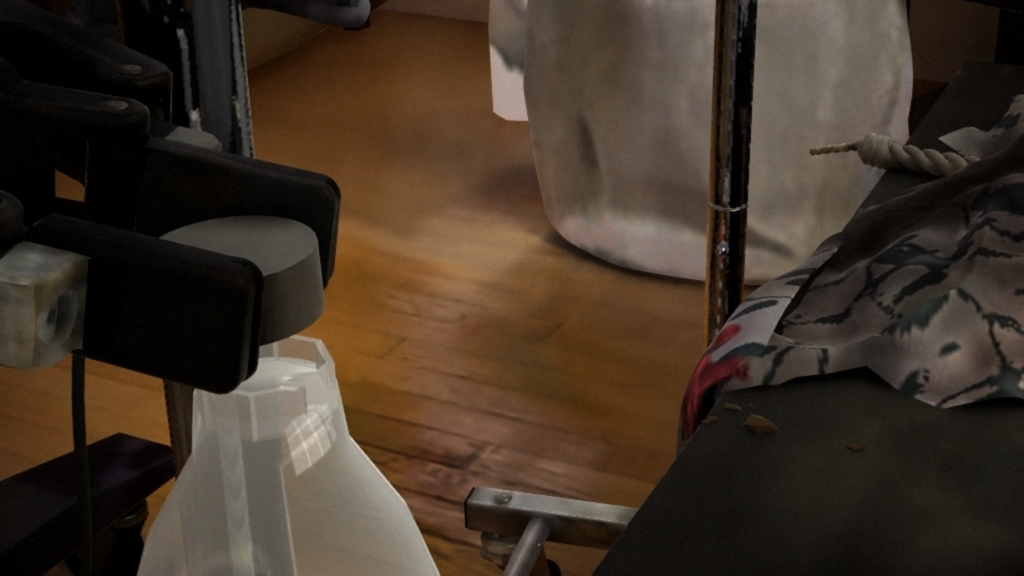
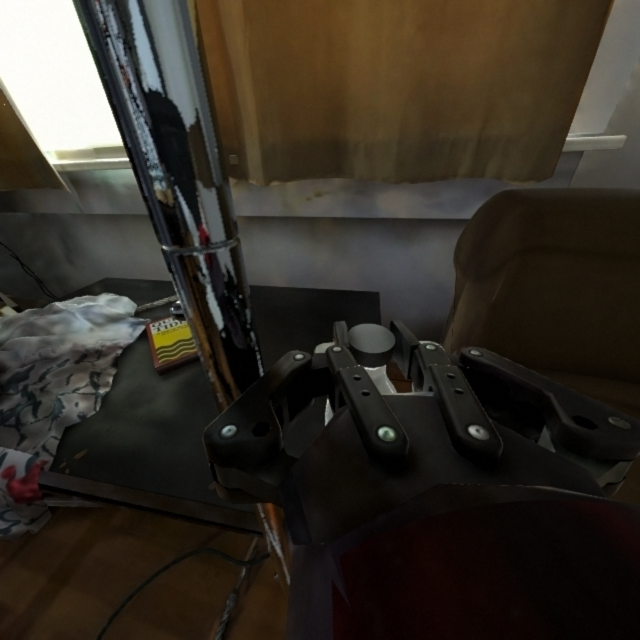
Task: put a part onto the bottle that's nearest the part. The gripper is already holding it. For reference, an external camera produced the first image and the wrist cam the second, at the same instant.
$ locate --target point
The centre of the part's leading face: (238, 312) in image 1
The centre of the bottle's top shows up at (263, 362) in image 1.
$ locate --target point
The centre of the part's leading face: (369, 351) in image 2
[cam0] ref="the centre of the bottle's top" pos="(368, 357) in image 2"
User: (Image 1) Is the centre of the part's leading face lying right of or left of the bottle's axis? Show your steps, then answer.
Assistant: Bottom at (238, 312), bottle at (263, 362)
Gap along the axis ≈ 8.8 mm
Pushed straight on, it lands at (243, 358)
Its miss has a component of 19.4 px left
Scale that way ≈ 5.86 px/mm
Offset = 19.4 / 5.86 = 3.3 mm
=> left
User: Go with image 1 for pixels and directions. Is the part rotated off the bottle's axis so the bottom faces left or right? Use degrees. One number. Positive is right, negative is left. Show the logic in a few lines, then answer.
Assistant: Bottom at (238, 312)
10 mm back along its center line: (231, 259)
If it were straight, that would be at (233, 259)
The difference has a component of 2.0 px left
At about 6.01 px/mm, that's 2.0 / 6.01 = 0.3 mm
Its back end leans asin(0.3 / 10) = 2° that way, so its bottom points right
=> 2
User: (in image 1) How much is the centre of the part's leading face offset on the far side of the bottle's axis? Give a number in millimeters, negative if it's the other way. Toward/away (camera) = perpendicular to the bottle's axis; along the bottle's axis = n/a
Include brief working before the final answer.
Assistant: Image 1: bottom at (238, 312), bottle at (263, 362)
Image 2: bottom at (369, 351), bottle at (368, 357)
Let g be the gap along the axis, d the offset away from image 1's camera, and s the offset to the right in image 1
s ≈ -3.3 mm
In image 1 it looks 8.9 mm out along the axis: 0.89 g + 0.45 d = 8.9
In image 2 it looks 4.1 mm out along the axis: 0.76 g - 0.4 d + 0.51 s = 4.1
Solving: g = 8.8 mm, d = 2.3 mm
=> 2.3
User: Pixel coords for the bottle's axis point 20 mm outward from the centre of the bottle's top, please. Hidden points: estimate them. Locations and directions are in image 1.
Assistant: (252, 256)
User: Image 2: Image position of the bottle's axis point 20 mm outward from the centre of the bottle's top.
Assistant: (370, 334)
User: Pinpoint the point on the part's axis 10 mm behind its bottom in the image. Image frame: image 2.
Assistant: (370, 339)
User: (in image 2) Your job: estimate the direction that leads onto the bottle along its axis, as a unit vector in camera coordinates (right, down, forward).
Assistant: [0.03, 0.85, 0.53]
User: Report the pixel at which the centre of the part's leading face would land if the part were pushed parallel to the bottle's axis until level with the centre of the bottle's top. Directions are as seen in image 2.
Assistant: (368, 361)
